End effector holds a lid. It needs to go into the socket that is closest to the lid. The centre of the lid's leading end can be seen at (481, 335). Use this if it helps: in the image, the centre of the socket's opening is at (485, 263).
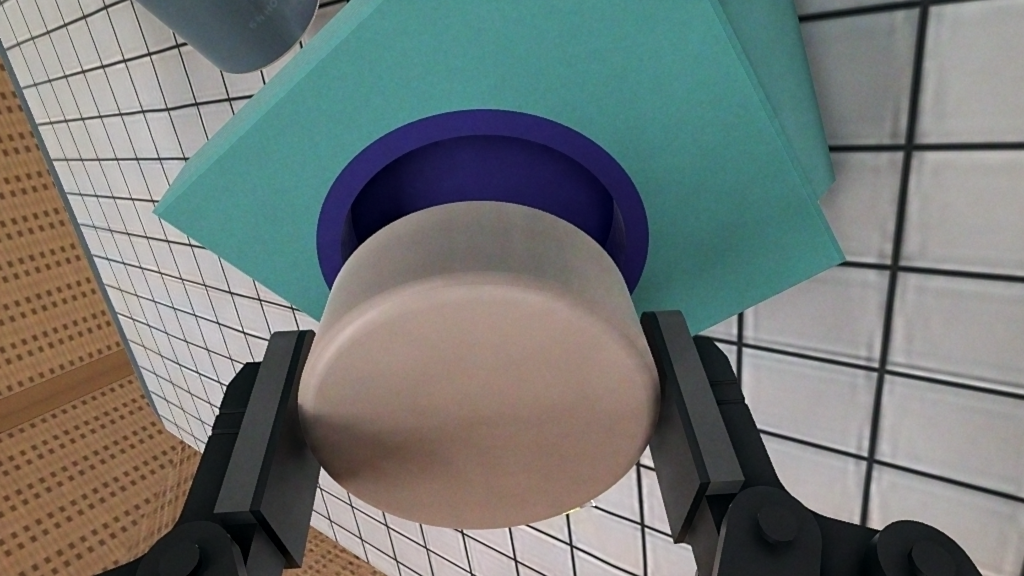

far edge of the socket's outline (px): (487, 355)
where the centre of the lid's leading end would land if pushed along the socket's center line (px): (480, 266)
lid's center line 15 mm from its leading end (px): (482, 385)

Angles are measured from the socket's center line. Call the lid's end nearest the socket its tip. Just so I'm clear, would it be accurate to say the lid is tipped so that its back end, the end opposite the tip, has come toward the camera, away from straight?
Yes

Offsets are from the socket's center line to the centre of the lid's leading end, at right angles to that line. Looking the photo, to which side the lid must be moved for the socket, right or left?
Right

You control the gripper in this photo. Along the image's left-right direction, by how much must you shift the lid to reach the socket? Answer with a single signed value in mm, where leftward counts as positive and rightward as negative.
-1.3 mm
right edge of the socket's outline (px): (624, 259)
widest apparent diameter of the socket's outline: 285 px
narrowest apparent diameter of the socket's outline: 220 px

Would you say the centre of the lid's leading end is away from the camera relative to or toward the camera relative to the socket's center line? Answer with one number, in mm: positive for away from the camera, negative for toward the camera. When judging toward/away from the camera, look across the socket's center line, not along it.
1.1
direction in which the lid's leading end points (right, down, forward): [-0.05, -0.58, 0.81]
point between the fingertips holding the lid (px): (481, 352)
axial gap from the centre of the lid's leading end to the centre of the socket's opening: 22.4 mm
